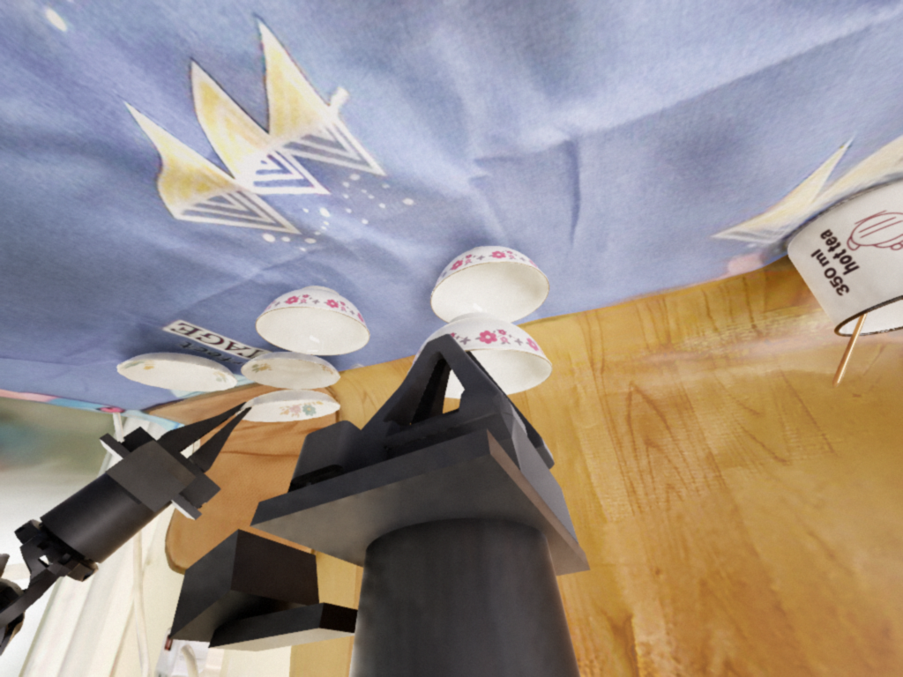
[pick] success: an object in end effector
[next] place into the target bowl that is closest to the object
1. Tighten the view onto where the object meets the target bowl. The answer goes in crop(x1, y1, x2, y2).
crop(330, 130, 600, 400)
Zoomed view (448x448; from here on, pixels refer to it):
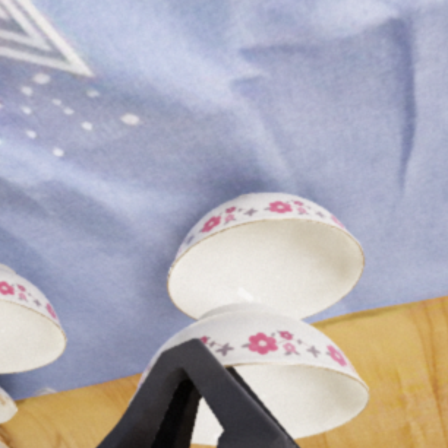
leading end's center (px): (240,326)
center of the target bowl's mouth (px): (264,282)
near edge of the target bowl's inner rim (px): (259,222)
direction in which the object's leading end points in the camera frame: [-0.03, -0.89, 0.45]
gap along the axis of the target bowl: 30.1 mm
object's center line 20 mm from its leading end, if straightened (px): (245,370)
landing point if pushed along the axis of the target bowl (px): (233,266)
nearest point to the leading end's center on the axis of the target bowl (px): (272,339)

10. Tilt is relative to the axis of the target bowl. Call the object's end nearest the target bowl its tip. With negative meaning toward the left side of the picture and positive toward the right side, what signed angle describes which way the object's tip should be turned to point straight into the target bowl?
-2°

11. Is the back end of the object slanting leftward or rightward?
It slants leftward.

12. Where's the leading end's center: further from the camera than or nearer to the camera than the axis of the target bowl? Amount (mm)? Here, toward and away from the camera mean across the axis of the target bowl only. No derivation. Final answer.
nearer, 16.7 mm

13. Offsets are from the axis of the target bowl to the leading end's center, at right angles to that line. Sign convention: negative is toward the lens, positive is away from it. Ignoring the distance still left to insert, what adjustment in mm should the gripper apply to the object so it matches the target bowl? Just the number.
16.7
